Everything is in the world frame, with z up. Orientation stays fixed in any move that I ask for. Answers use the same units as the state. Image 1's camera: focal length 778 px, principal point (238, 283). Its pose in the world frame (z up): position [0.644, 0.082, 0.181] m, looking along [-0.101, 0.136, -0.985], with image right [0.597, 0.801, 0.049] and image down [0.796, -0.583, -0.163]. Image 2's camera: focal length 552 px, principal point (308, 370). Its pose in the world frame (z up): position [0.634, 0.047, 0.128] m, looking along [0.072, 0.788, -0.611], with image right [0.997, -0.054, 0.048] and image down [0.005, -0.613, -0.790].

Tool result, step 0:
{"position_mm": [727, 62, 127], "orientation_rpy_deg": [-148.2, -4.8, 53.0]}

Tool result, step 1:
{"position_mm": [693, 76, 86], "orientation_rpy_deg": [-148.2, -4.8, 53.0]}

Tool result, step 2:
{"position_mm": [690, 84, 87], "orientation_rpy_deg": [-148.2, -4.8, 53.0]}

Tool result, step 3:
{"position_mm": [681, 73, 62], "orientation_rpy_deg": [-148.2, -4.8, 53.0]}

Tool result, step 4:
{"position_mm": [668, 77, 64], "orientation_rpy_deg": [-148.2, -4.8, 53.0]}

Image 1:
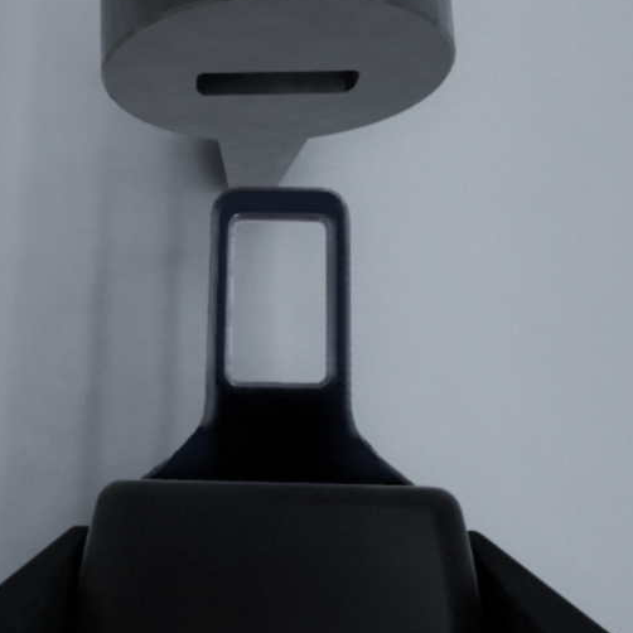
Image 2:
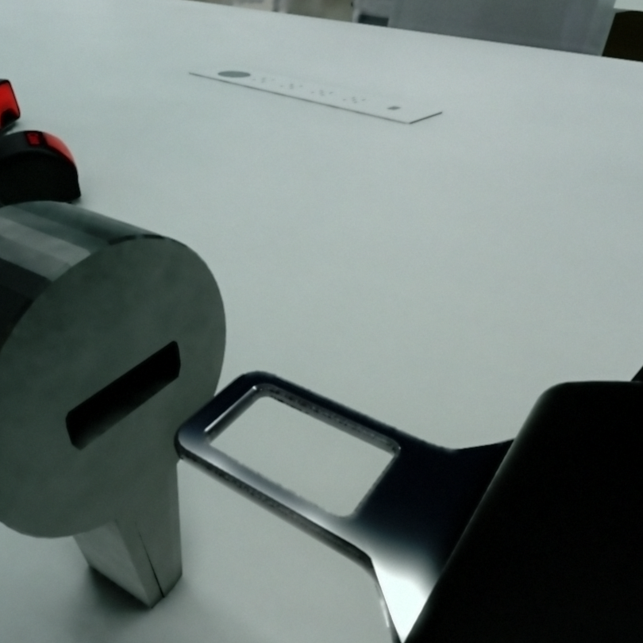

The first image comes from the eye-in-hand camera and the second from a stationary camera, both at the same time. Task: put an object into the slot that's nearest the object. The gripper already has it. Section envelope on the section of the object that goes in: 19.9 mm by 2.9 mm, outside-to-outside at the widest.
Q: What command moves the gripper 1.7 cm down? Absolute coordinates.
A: [668, 77, 47]
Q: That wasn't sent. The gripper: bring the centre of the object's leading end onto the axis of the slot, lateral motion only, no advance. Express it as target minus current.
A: [1, 1, -8]
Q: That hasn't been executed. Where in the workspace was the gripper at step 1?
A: [693, 76, 86]
